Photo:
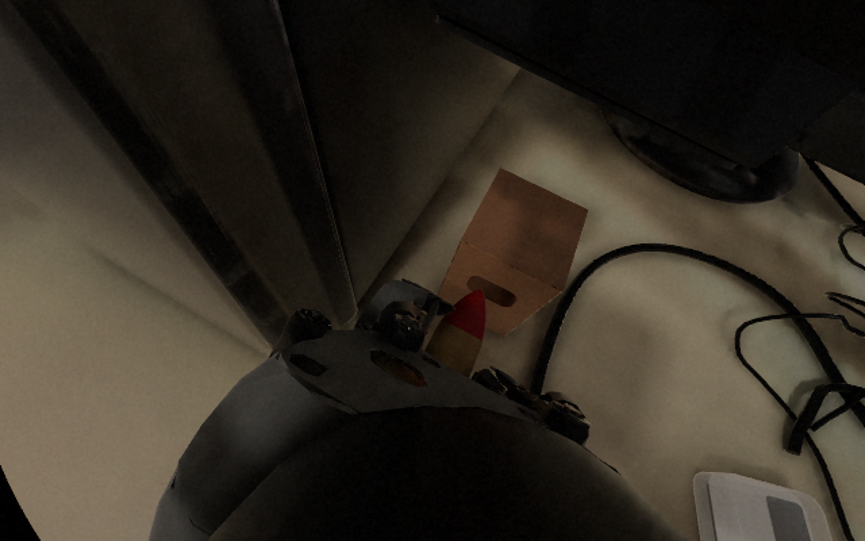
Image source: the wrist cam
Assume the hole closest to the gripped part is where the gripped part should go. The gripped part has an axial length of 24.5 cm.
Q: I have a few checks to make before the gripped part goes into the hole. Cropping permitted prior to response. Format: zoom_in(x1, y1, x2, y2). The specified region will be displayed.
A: zoom_in(400, 130, 650, 380)
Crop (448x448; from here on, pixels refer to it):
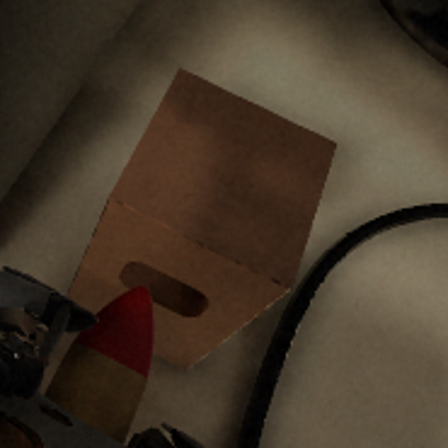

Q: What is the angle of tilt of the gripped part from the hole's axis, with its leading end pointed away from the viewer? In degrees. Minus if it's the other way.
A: -6.3

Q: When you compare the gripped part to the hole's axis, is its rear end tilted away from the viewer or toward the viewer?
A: Away

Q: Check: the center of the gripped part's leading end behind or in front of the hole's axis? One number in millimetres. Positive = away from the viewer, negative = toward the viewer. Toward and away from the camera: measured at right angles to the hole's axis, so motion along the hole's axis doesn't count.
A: -18.6

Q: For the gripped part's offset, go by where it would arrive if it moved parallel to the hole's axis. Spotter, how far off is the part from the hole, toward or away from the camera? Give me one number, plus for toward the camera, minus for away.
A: +18.6 mm

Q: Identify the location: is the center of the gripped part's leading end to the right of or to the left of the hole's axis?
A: Left

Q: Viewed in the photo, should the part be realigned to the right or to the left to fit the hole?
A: Right
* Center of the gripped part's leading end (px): [143, 288]
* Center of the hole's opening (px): [162, 290]
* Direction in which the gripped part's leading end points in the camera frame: [0.44, -0.81, 0.37]
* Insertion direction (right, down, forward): [0.44, -0.77, 0.47]
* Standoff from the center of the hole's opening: 12.4 mm
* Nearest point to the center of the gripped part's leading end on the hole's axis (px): [149, 321]
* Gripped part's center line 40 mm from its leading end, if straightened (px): [86, 411]
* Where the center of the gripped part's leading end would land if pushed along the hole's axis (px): [158, 255]
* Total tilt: 6.3°
